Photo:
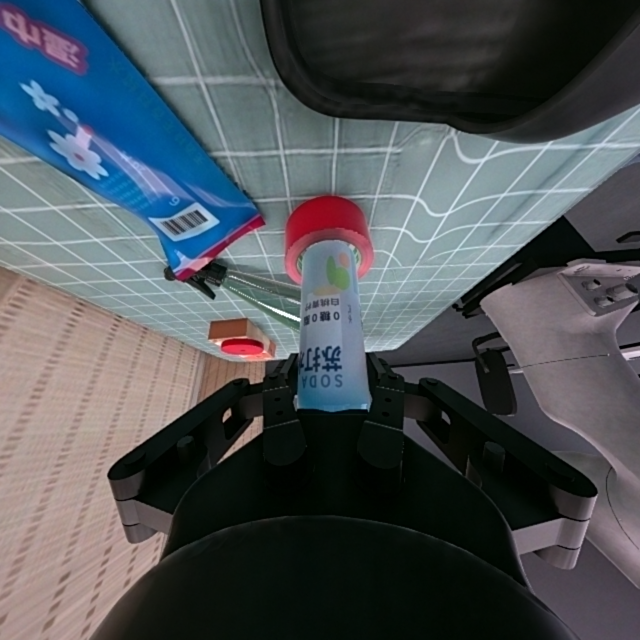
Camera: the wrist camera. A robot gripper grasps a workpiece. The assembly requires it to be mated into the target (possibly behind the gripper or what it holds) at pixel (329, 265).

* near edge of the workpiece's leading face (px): (326, 239)
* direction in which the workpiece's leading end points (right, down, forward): [-0.01, -0.92, 0.38]

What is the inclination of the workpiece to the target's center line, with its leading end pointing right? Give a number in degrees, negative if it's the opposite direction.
4
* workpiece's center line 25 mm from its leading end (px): (329, 277)
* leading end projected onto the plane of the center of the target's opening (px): (327, 246)

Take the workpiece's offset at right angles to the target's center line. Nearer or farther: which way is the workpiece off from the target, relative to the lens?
Nearer

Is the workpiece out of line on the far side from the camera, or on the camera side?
On the camera side, 28.6 mm.

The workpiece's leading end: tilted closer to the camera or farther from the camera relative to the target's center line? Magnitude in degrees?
1 degree closer
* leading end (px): (328, 256)
